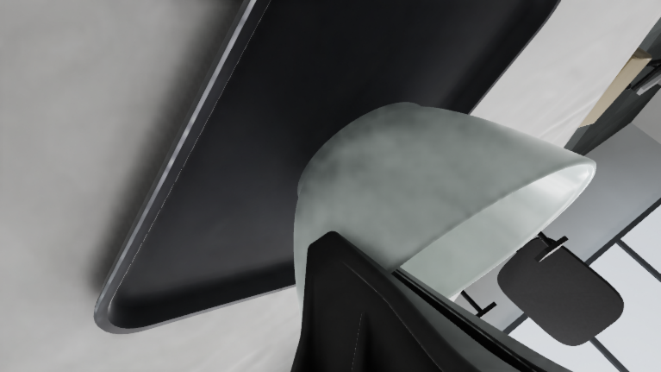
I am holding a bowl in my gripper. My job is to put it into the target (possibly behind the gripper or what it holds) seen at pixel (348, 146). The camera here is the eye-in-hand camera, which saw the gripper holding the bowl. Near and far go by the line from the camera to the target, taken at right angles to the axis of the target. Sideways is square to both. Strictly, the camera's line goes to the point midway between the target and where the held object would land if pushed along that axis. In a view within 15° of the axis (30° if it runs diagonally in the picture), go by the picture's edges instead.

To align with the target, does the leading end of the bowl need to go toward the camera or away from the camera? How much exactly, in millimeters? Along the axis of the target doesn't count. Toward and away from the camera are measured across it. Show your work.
Leading end at (364, 159), target at (348, 146)
Gap along the axis ≈ 5.6 mm
Pushed straight in, it lands at (355, 150)
Its miss has a component of 7.7 px away from the camera
Scale that way ≈ 1.12 px/mm
Offset = 7.7 / 1.12 = 6.9 mm
Answer: toward, 6.9 mm

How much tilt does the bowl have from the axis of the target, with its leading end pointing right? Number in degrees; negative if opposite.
6
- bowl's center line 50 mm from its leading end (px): (437, 259)
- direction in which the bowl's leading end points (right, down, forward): [-0.50, -0.75, 0.43]
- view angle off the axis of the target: 62°
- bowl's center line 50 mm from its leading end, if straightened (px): (448, 251)
